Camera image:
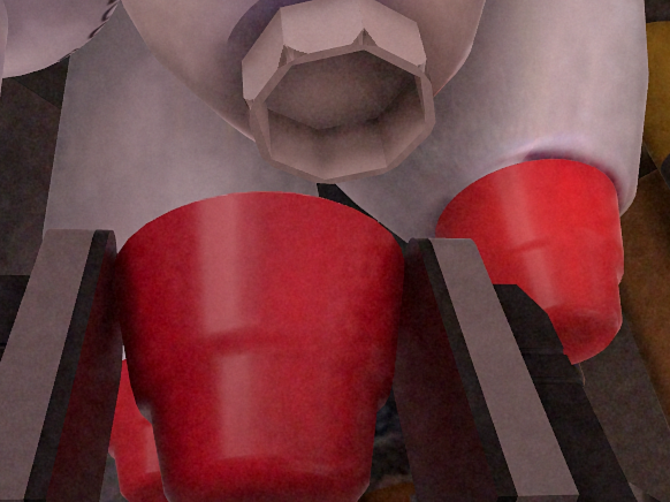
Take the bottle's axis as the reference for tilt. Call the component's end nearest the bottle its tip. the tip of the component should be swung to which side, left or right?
left

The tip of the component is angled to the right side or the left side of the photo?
It is angled to the right side.

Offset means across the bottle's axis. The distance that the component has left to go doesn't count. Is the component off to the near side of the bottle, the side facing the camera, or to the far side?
near

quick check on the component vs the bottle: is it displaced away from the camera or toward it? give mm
toward the camera, 2.8 mm

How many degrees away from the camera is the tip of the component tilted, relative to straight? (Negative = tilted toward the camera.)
-3°

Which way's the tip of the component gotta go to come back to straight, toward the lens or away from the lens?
Away

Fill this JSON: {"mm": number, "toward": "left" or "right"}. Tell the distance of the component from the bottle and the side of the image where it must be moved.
{"mm": 13.3, "toward": "right"}
